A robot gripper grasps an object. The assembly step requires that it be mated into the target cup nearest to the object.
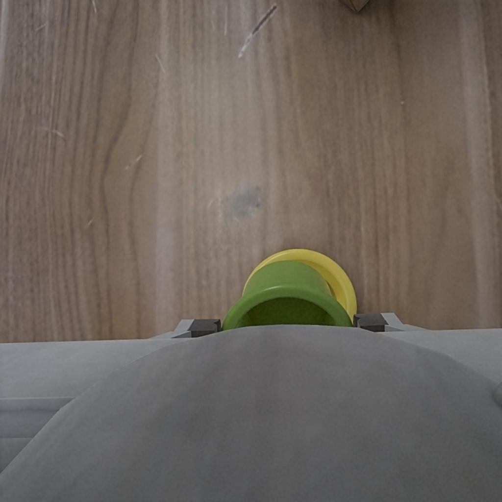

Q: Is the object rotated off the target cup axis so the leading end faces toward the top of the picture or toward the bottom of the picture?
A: up
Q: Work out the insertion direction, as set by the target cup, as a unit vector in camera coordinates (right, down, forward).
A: [0.13, 0.12, 0.98]
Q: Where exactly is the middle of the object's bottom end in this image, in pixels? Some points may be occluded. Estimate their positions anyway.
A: (286, 300)
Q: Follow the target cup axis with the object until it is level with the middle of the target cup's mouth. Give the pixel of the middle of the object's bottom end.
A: (288, 300)
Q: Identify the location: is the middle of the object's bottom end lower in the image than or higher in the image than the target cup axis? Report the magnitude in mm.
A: 2 mm higher
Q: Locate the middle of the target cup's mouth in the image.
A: (297, 306)
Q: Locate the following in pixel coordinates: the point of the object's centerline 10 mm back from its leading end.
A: (287, 311)
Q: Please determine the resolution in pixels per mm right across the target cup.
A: 2.1
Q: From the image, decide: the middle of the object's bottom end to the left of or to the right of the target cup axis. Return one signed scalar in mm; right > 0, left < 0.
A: -4
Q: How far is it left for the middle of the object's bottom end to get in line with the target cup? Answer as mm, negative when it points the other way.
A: -4
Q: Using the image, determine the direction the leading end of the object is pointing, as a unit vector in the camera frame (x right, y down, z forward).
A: [0.06, -0.38, 0.92]
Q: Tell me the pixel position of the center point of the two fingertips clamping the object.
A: (286, 334)
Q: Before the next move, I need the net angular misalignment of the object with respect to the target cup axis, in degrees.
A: 30
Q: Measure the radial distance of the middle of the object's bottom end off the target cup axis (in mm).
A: 5
